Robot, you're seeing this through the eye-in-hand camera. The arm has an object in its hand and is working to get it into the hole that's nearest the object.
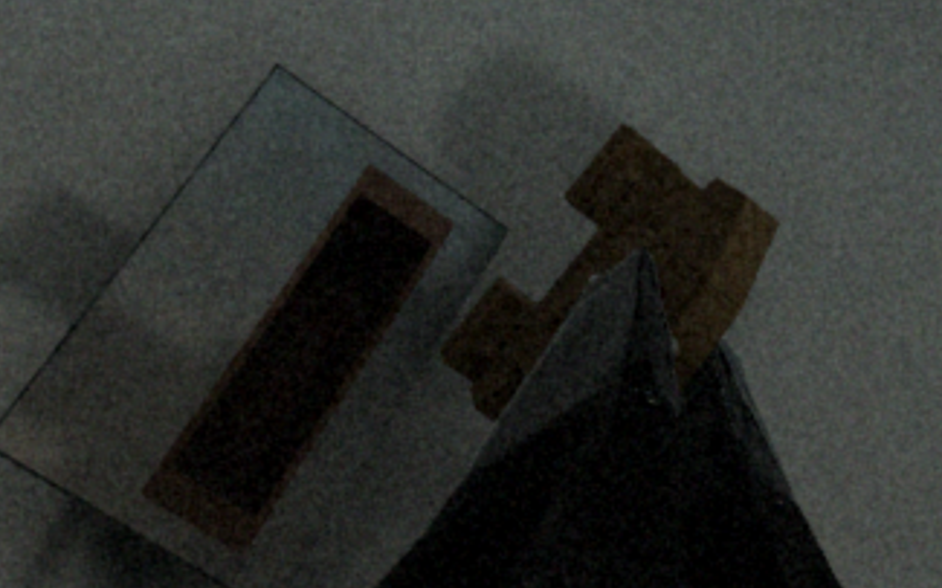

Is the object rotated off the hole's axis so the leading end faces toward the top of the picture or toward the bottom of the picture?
Up

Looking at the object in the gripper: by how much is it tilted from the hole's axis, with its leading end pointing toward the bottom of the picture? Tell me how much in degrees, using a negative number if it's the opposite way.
-22

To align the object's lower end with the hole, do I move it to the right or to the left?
Left

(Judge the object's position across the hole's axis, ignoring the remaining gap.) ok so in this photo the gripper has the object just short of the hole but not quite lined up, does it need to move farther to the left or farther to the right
farther to the left

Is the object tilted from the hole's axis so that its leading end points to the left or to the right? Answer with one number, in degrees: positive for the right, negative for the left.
6

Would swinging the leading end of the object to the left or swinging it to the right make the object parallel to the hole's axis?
Left

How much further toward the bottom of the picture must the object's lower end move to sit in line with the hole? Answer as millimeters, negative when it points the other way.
15

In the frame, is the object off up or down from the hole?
up
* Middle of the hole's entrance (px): (310, 347)
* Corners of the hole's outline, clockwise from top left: (360, 192), (432, 243), (255, 518), (170, 466)
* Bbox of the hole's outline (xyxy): [170, 192, 432, 518]
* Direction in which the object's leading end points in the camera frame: [-0.22, -0.19, 0.96]

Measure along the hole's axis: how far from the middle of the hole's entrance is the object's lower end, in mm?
Can't tell exactly when looking along the axis: roughly 6 to 23 mm. A look from the side would settle it.
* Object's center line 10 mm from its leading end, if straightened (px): (581, 252)
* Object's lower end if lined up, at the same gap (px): (327, 354)
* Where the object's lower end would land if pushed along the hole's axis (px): (517, 258)
